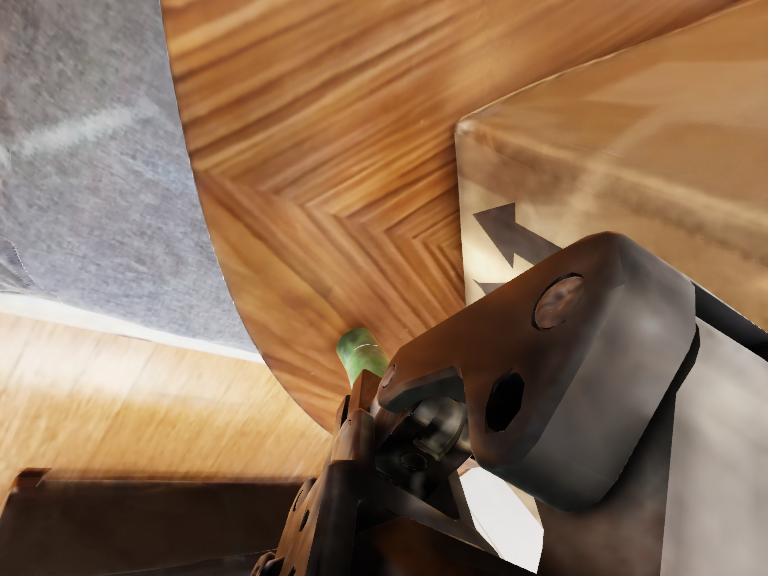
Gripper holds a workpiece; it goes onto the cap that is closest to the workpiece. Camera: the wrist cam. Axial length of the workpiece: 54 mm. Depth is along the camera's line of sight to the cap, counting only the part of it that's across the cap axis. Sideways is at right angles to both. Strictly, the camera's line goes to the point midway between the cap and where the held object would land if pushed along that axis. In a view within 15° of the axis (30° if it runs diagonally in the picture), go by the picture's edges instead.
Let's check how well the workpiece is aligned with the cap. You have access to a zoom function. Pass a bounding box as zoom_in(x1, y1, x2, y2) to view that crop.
zoom_in(300, 320, 400, 420)
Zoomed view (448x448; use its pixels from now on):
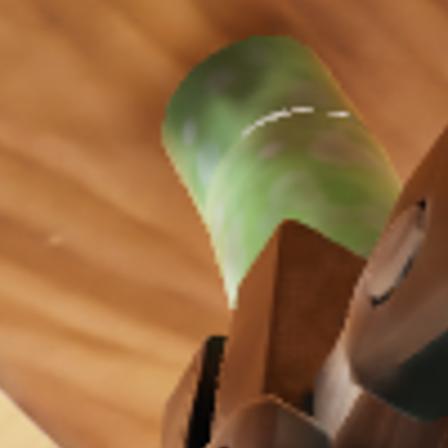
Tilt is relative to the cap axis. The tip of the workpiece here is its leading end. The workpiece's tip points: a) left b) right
b
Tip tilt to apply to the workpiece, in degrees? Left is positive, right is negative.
+5°
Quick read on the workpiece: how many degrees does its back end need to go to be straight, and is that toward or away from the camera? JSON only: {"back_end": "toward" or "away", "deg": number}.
{"back_end": "away", "deg": 18}
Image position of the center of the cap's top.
(278, 157)
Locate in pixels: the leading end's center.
(291, 175)
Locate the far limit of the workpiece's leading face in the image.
(327, 237)
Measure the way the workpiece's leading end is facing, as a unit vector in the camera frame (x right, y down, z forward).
[-0.24, -0.31, 0.92]
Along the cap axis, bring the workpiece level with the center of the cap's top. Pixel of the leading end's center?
(276, 152)
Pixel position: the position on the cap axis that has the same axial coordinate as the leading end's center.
(293, 180)
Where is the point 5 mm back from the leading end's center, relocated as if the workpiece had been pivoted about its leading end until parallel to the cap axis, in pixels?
(312, 209)
